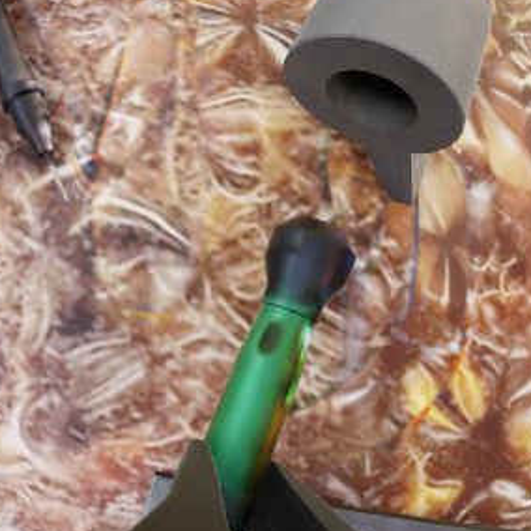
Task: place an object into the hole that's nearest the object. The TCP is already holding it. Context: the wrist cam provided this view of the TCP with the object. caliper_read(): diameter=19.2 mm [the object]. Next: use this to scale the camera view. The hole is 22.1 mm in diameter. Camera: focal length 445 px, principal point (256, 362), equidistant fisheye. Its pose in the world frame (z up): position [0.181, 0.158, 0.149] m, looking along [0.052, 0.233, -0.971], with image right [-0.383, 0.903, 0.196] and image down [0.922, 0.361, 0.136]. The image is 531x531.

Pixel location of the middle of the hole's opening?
(371, 101)
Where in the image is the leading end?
(319, 229)
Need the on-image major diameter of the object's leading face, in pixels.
72
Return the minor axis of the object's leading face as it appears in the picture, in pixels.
21
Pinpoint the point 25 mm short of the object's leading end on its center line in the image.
(280, 336)
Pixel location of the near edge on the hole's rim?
(381, 76)
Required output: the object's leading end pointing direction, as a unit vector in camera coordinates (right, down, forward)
[0.35, -0.94, -0.04]
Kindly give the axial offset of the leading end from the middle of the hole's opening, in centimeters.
3.3
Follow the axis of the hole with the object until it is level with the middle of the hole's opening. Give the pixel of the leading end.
(367, 112)
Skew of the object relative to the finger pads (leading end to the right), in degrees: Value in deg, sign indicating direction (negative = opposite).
1
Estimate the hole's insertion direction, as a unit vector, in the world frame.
[-1.00, 0.00, 0.00]
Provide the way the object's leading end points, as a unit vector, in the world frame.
[-1.00, -0.03, -0.02]
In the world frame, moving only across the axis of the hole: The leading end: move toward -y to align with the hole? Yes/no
Yes
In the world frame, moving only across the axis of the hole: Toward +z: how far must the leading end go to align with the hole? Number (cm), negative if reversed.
0.5
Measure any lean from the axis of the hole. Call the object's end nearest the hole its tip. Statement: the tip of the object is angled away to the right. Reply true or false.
false
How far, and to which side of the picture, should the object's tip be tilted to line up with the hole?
2° to the right
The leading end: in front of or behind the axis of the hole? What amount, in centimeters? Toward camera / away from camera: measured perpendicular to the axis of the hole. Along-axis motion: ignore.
0.5 cm behind
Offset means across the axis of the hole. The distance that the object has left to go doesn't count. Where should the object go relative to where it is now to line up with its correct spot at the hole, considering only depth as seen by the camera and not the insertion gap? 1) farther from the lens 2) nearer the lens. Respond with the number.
2
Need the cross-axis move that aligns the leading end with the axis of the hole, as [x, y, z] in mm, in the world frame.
[0.0, -1.4, 4.8]
